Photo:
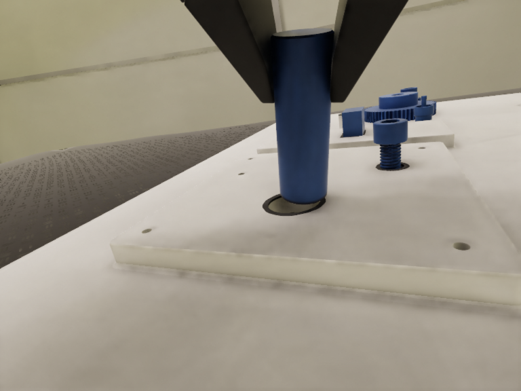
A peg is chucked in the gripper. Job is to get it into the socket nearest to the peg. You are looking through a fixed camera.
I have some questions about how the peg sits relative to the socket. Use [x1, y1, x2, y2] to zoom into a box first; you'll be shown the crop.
[170, 0, 410, 240]
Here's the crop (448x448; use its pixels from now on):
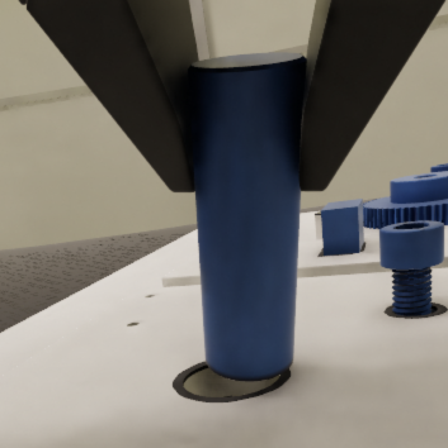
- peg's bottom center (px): x=248, y=358
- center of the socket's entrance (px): x=230, y=376
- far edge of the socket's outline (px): x=229, y=359
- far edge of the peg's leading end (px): x=246, y=335
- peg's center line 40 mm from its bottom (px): x=246, y=127
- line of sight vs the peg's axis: 57 degrees
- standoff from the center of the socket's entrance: 3.3 mm
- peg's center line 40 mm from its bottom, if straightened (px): x=222, y=124
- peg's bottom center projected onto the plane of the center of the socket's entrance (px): x=250, y=375
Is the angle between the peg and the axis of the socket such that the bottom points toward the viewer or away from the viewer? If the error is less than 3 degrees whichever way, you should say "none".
away
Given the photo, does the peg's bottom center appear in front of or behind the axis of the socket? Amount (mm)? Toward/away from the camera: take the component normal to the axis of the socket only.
in front, 0.3 mm
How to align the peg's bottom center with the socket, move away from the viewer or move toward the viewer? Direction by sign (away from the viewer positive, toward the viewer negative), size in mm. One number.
+0.3
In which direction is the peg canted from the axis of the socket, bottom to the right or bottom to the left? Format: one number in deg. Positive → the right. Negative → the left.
-5
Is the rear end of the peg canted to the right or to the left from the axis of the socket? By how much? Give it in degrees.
right, 5 degrees
